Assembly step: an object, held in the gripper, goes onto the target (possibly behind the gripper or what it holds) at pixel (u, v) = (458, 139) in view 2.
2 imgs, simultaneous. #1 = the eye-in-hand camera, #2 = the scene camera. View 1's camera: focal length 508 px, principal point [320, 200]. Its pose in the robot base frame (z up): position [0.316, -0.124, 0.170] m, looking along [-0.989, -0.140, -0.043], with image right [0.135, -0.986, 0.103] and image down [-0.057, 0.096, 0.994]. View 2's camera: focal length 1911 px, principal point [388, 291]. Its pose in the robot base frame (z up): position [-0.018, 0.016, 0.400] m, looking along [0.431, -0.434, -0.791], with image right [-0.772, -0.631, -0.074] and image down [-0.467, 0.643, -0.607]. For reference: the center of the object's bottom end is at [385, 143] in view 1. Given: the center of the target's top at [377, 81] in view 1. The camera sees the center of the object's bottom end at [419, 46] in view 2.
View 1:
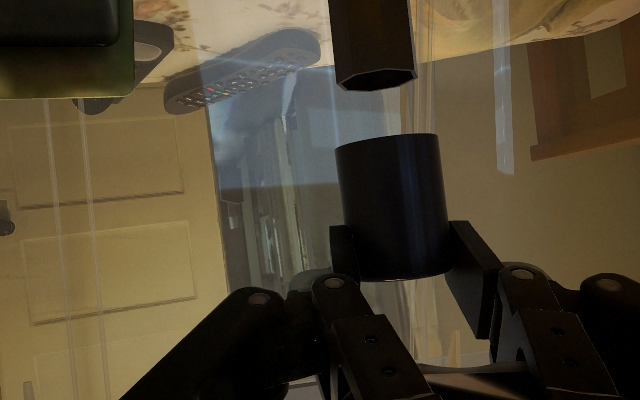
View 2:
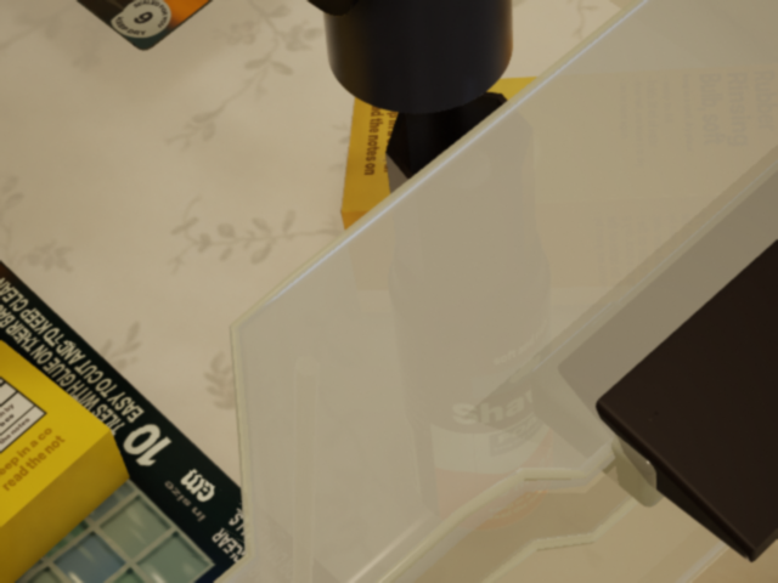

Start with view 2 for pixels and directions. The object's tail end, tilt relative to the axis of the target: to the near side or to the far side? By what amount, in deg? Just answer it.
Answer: 1 degree to the far side
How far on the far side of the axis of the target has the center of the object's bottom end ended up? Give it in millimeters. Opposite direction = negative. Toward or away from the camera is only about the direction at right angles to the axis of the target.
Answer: 3.2
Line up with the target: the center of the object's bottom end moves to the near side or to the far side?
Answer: near side
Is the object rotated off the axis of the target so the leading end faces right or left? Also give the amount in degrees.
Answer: 1 degree left
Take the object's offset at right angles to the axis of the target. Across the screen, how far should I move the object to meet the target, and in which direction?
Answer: 6.0 mm to the right
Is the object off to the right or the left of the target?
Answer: It's off to the left.
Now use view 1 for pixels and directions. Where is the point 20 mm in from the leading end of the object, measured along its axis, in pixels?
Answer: [392, 202]
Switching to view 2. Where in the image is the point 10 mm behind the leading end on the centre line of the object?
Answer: [417, 6]
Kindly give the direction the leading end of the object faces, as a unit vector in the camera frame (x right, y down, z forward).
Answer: [0.06, 0.62, 0.79]
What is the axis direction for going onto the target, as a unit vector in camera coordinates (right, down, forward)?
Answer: [0.07, 0.61, 0.79]
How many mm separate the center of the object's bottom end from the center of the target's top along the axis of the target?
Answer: 23.0 mm
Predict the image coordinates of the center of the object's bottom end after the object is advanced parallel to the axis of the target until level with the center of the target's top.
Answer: [427, 129]
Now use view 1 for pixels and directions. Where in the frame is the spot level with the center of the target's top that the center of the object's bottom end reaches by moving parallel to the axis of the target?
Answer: [378, 75]
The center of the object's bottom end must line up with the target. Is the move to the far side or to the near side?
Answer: far side
